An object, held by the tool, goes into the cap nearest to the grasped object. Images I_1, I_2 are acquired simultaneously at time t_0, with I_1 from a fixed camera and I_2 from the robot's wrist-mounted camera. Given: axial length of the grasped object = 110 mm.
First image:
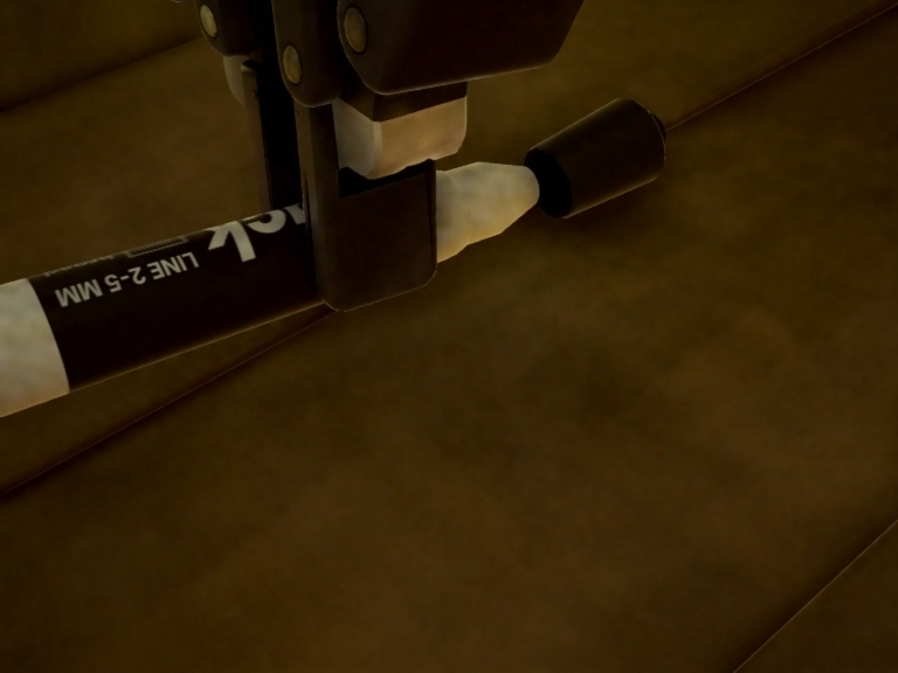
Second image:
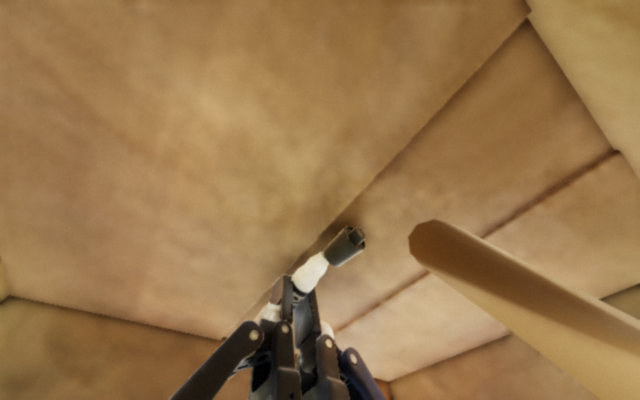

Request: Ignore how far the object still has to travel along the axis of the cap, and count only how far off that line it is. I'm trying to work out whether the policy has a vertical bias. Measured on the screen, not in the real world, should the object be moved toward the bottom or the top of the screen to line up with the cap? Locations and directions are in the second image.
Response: Bottom
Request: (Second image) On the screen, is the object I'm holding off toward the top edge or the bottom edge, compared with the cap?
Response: top
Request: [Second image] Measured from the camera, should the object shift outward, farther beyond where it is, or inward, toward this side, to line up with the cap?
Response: Outward
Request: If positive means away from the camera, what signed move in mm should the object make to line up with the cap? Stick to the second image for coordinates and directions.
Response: +1.7 mm
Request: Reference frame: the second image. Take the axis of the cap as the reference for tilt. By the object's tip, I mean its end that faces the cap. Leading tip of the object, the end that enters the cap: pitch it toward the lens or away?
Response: Toward the lens
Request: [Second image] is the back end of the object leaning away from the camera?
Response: no
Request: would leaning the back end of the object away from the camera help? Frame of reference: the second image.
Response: yes
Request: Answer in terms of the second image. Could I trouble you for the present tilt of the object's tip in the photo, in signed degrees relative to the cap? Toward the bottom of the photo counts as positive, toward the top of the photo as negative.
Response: -7°
